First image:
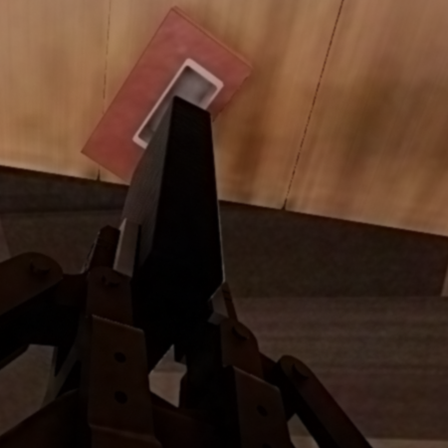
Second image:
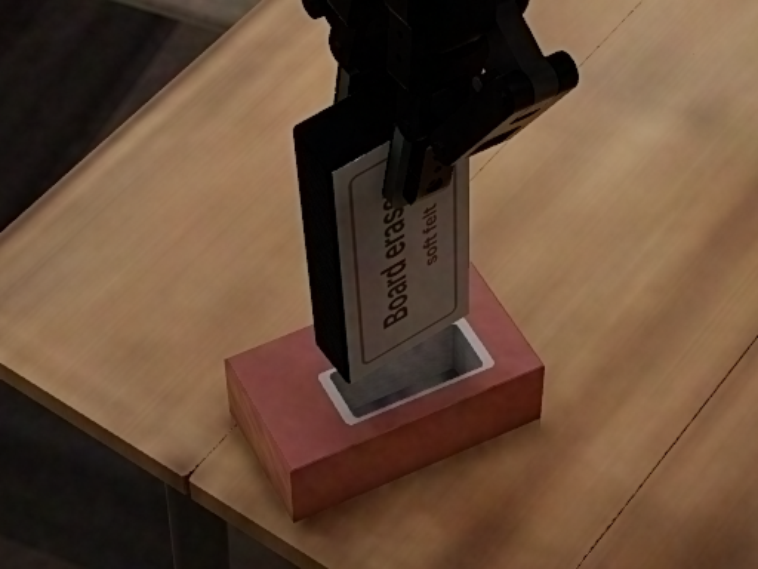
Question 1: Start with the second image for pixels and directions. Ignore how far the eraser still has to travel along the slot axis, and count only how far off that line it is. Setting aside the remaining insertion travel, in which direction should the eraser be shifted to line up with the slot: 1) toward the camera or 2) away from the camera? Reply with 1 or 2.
2
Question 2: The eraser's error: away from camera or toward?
Toward the camera.
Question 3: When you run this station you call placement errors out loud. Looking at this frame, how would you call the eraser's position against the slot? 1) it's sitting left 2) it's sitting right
1
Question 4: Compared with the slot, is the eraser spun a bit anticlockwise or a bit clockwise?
anticlockwise
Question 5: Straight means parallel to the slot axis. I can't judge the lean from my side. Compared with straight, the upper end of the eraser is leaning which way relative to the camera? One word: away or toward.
toward
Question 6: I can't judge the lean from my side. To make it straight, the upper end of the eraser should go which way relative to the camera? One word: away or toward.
away
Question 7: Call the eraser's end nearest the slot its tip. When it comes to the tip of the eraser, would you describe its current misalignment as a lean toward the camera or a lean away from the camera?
Away
